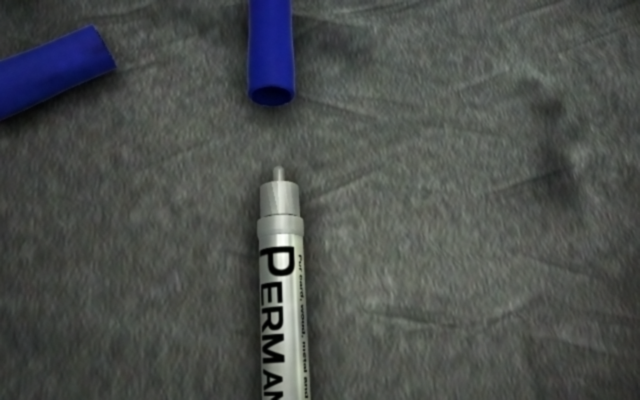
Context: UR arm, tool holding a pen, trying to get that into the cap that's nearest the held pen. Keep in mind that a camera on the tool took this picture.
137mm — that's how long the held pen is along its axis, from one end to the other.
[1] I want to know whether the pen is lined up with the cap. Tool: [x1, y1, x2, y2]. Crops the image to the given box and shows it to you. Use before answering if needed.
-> [130, 50, 380, 300]
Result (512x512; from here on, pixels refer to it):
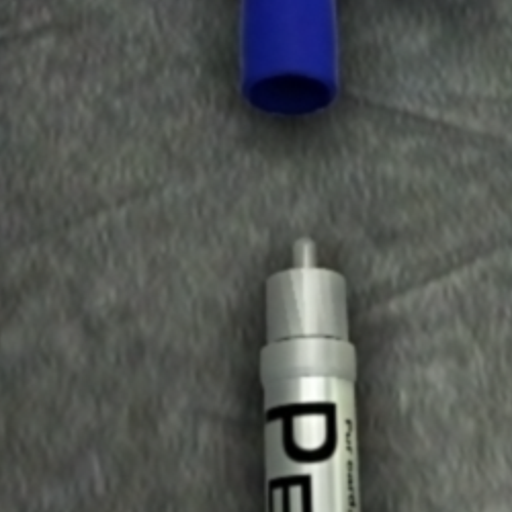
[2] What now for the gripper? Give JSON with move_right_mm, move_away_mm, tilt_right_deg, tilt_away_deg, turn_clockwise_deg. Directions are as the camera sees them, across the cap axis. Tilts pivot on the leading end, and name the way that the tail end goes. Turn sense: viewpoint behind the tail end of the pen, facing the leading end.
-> {"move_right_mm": -2.0, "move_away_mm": -0.1, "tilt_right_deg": -1, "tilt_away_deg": 3, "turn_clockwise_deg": 0}
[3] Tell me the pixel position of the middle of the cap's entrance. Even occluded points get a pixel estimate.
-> (289, 95)
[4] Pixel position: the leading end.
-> (304, 238)
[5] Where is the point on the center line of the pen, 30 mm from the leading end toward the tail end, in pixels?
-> (310, 416)
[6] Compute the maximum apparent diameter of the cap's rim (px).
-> 83 px
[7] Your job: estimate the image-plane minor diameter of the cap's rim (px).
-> 39 px
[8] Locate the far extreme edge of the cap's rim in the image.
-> (290, 114)
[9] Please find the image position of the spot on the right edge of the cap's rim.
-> (331, 95)
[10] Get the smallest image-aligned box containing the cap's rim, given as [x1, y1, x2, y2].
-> [248, 74, 331, 114]
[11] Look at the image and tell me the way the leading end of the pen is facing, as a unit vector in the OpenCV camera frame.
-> [-0.06, -0.95, 0.31]
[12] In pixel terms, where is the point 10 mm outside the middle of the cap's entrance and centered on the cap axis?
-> (290, 148)
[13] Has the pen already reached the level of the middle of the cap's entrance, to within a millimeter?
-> no
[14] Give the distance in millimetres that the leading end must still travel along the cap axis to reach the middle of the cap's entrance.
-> 26.0 mm
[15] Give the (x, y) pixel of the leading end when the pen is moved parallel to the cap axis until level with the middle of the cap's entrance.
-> (301, 95)
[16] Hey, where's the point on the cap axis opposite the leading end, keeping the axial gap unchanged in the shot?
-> (292, 238)
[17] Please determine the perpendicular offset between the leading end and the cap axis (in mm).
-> 2.0 mm
